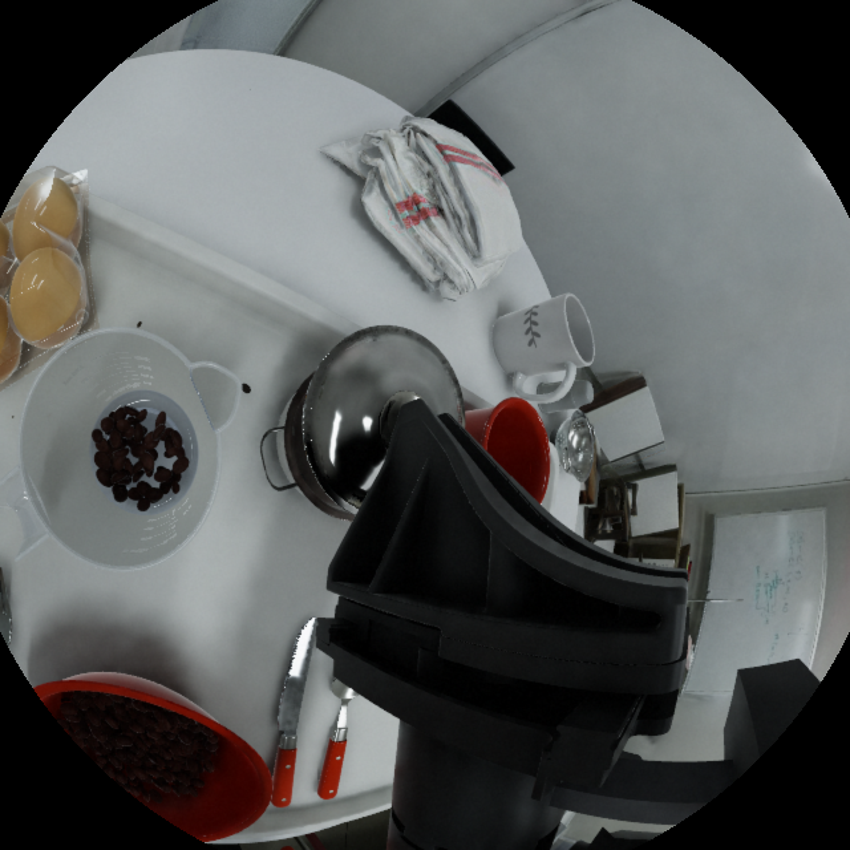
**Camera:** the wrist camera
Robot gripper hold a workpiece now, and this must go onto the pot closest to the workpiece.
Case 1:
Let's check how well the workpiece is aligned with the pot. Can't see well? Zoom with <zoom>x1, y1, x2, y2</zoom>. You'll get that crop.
<zoom>200, 280, 510, 590</zoom>
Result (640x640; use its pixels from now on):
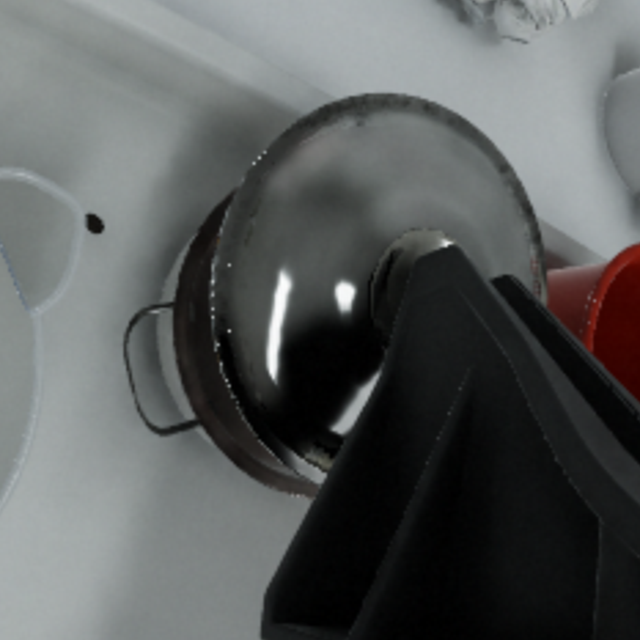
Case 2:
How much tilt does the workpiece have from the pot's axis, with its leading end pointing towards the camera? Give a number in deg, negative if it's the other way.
-1
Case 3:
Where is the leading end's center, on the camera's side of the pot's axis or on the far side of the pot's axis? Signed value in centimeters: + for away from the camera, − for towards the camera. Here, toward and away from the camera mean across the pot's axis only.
-0.83
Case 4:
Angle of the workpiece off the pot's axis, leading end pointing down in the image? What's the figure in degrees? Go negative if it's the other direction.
-7
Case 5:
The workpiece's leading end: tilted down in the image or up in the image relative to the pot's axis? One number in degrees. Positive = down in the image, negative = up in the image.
-7
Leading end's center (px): (406, 296)
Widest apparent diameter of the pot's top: 341 px
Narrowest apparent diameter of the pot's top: 294 px
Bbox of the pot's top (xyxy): [172, 159, 468, 499]
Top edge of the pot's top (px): (318, 158)
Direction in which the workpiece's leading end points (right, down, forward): [-0.65, -0.03, 0.76]
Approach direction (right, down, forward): [-0.66, 0.09, 0.75]
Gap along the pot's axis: 4.55 cm
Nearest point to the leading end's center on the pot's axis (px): (437, 317)
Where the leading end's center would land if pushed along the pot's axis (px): (310, 311)
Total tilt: 7 deg
